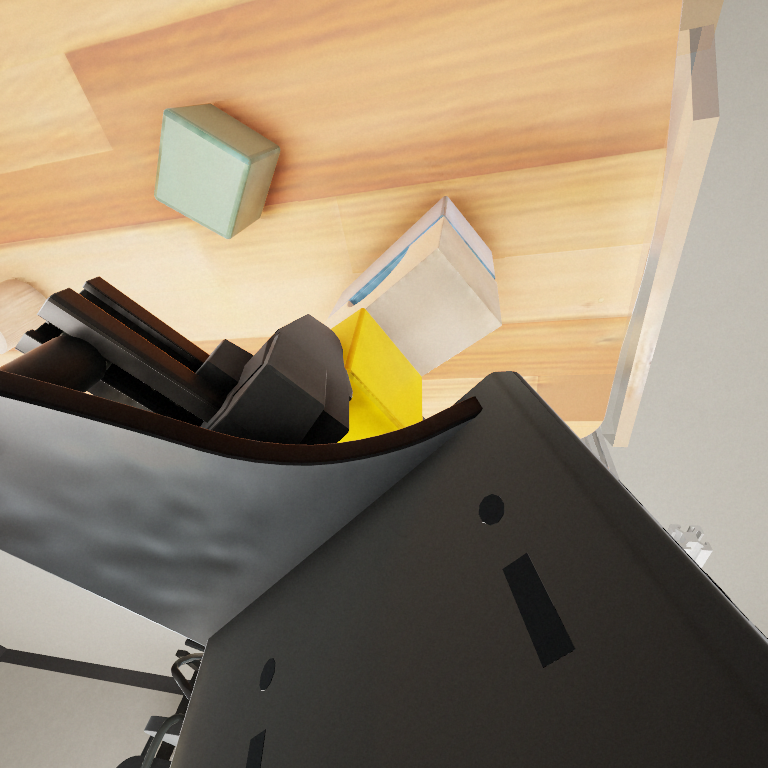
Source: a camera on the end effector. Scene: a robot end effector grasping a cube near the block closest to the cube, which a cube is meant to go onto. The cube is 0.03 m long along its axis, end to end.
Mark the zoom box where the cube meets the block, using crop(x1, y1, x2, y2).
crop(200, 90, 590, 480)
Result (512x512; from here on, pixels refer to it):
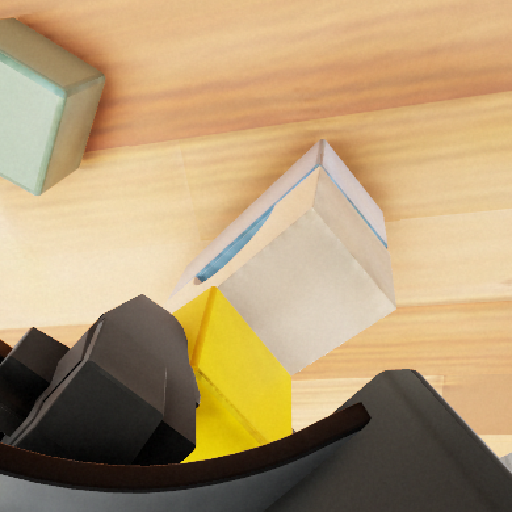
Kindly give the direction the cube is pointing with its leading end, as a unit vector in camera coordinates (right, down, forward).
[0.07, -0.60, 0.80]
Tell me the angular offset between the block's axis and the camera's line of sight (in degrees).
34°
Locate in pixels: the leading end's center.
(205, 362)
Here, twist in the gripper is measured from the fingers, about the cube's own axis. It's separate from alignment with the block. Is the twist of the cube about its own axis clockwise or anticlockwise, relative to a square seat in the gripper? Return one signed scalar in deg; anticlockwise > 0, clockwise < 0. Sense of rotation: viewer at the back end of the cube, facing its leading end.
-8
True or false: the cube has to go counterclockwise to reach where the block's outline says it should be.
True.
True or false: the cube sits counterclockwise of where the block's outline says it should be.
False.
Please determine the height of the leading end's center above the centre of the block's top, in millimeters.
12.1 mm
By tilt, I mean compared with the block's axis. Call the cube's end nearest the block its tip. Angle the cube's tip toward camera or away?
toward
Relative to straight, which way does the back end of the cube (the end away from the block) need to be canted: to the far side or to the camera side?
Far side
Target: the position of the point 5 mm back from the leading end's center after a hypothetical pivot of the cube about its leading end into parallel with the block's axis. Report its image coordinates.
(200, 376)
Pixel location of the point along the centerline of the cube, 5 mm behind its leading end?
(202, 375)
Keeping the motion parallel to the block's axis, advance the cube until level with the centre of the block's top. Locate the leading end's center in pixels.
(216, 333)
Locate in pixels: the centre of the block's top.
(252, 336)
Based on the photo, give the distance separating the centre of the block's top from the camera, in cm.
12.3 cm
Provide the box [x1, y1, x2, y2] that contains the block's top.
[130, 206, 398, 428]
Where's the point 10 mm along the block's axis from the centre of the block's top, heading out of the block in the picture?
(245, 360)
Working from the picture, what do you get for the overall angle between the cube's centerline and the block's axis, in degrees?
5°
